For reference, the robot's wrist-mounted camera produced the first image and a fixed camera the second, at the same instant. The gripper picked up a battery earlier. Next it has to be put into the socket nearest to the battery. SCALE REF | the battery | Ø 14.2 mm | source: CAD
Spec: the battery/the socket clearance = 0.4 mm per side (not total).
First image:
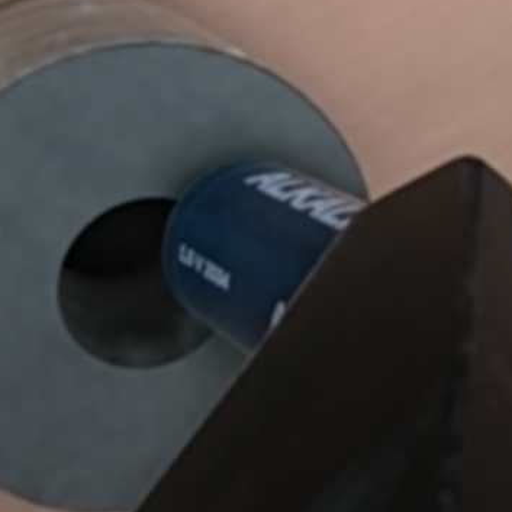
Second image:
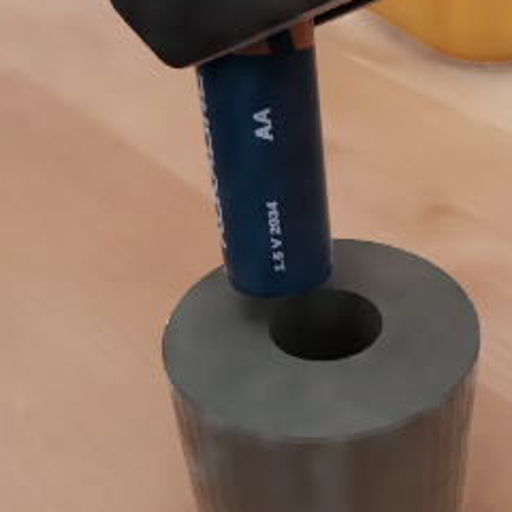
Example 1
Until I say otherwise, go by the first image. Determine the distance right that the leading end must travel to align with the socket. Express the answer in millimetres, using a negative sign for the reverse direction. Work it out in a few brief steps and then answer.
Leading end at (240, 239), socket at (148, 283)
Gap along the axis ≈ 3.5 mm
Pushed straight in, it lands at (231, 229)
Its miss has a component of 84.5 px right
Scale that way ≈ 11.79 px/mm
Offset = 84.5 / 11.79 = 7.2 mm
So: -7.2

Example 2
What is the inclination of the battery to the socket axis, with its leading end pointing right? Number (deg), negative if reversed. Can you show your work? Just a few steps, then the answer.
Leading end at (240, 239)
10 mm back along its center line: (294, 271)
If it were straight, that would be at (267, 272)
The difference has a component of 27.2 px right
At about 12.65 px/mm, that's 27.2 / 12.65 = 2.2 mm
Its tail end leans asin(2.2 / 10) = 13° that way, so its leading end points left
So: -13

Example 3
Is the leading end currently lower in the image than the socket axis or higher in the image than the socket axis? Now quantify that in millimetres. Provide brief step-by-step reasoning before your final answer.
Leading end at (240, 239), socket at (148, 283)
Gap along the axis ≈ 3.5 mm
Pushed straight in, it lands at (231, 229)
Its miss has a component of 45.3 px up in the image
Scale that way ≈ 11.35 px/mm
Offset = 45.3 / 11.35 = 4.0 mm
So: Higher, 4.0 mm
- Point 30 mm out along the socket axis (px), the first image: (219, 416)
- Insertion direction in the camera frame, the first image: [-0.38, -0.10, 0.92]
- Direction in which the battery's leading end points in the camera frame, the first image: [-0.57, -0.11, 0.82]
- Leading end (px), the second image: (281, 277)
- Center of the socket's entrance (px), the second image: (326, 323)
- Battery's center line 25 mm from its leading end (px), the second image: (259, 90)
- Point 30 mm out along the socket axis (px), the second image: (313, 115)
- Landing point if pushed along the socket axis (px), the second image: (283, 297)
